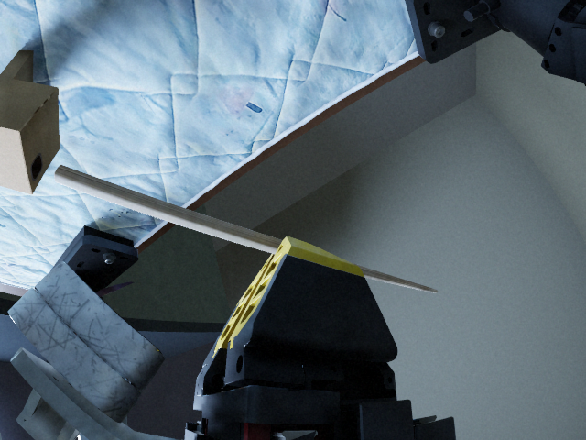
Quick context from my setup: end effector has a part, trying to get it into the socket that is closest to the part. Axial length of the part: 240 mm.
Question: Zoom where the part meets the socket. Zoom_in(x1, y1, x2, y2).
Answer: zoom_in(30, 100, 150, 220)
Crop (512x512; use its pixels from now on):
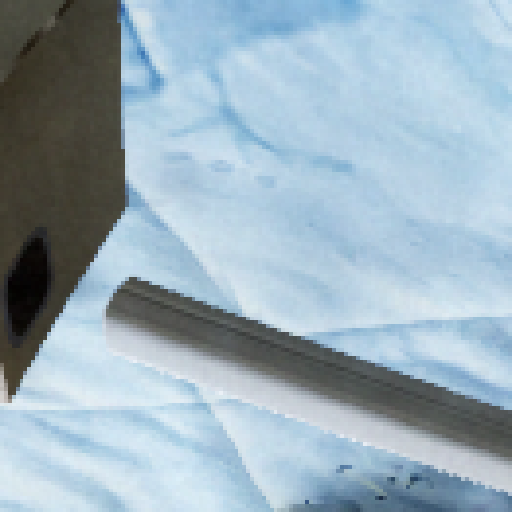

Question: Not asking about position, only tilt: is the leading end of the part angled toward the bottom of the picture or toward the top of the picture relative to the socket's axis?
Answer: up

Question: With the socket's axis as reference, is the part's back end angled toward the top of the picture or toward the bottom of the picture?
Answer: down

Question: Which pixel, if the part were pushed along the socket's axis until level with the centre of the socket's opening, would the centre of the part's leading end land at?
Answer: (12, 286)

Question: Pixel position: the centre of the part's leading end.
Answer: (115, 312)

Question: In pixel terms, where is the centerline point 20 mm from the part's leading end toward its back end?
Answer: (266, 367)

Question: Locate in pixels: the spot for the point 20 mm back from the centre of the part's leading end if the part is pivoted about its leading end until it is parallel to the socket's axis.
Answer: (273, 351)

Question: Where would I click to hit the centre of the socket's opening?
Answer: (28, 287)

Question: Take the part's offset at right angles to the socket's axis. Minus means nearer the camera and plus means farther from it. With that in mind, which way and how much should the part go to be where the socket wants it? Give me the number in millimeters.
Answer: +4.4 mm

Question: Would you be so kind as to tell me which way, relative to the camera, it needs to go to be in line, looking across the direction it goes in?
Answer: Away from the camera

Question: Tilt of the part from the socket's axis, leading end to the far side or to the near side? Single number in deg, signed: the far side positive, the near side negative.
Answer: +3

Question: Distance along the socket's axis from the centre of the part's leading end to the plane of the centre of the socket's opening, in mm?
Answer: 14.3 mm
